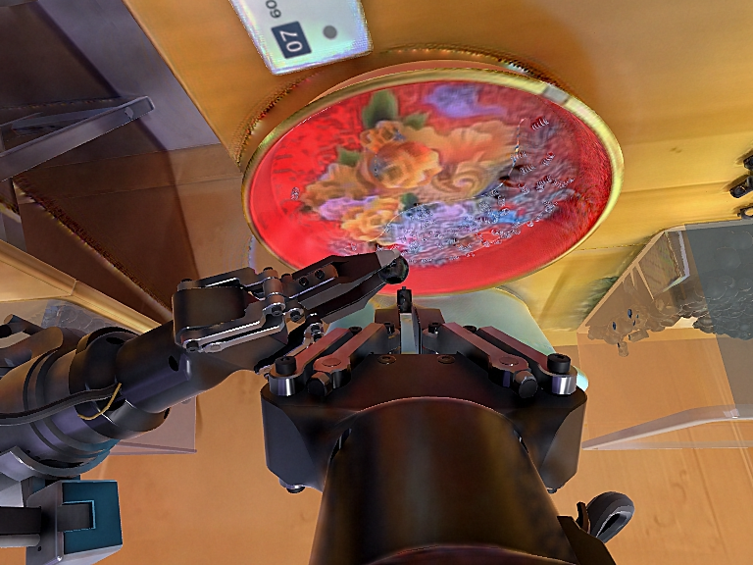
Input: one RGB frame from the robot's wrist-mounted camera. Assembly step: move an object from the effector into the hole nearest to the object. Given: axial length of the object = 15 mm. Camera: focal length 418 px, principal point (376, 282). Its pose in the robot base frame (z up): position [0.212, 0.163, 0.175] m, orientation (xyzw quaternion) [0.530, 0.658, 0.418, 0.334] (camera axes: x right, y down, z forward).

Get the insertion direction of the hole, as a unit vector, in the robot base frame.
[0.00, 0.00, -1.00]
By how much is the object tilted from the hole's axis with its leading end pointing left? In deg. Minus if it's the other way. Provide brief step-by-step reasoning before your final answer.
Leading end at (404, 286)
10 mm back along its center line: (404, 304)
If it were straight, that would be at (404, 303)
The difference has a component of 0.2 px left
At about 1.82 px/mm, that's 0.2 / 1.82 = 0.1 mm
Its tail end leans asin(0.1 / 10) = 1° that way, so its leading end points right
So: -1
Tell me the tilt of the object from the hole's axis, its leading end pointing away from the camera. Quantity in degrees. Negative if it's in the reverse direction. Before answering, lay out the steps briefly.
Leading end at (404, 286)
10 mm back along its center line: (404, 304)
If it were straight, that would be at (404, 303)
The difference has a component of 1.9 px farther from the camera
At about 0.69 px/mm, that's 1.9 / 0.69 = 2.8 mm
Its tail end leans asin(2.8 / 10) = 16° that way, so its leading end points closer to the camera
So: -16
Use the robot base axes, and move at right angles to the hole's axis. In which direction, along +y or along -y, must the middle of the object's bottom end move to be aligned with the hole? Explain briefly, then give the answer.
Move right ≈ -5.7 mm, along [-0.27, 0.96, 0.00]
Move farther from the camera ≈ 2.3 mm, along [0.96, 0.27, 0.00]
y: -5.7 × 0.96 + 2.3 × 0.27 = -4.9 mm
So: -y
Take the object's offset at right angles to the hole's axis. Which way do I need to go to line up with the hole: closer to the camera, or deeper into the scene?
Deeper into the scene.
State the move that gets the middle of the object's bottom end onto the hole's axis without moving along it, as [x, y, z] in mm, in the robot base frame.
[3.8, -4.9, 0.0]
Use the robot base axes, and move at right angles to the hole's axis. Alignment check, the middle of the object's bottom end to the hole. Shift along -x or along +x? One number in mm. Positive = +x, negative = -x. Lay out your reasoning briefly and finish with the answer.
Move right ≈ -5.7 mm, along [-0.27, 0.96, 0.00]
Move farther from the camera ≈ 2.3 mm, along [0.96, 0.27, 0.00]
x: -5.7 × -0.27 + 2.3 × 0.96 = 3.7 mm
So: 3.7
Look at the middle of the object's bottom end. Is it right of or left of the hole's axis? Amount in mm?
5.7 mm right
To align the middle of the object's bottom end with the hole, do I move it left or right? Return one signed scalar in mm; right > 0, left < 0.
-5.7
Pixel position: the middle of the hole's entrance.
(393, 280)
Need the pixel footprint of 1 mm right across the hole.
1.8
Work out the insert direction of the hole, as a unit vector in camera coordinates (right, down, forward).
[0.00, -0.90, 0.43]
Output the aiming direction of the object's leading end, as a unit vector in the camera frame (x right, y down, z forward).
[-0.01, -0.99, 0.16]
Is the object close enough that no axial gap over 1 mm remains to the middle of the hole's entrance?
no
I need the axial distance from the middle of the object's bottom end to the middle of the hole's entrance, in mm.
5.2
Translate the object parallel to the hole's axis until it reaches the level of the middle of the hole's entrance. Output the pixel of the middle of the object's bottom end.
(403, 278)
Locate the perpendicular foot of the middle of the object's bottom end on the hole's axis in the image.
(393, 288)
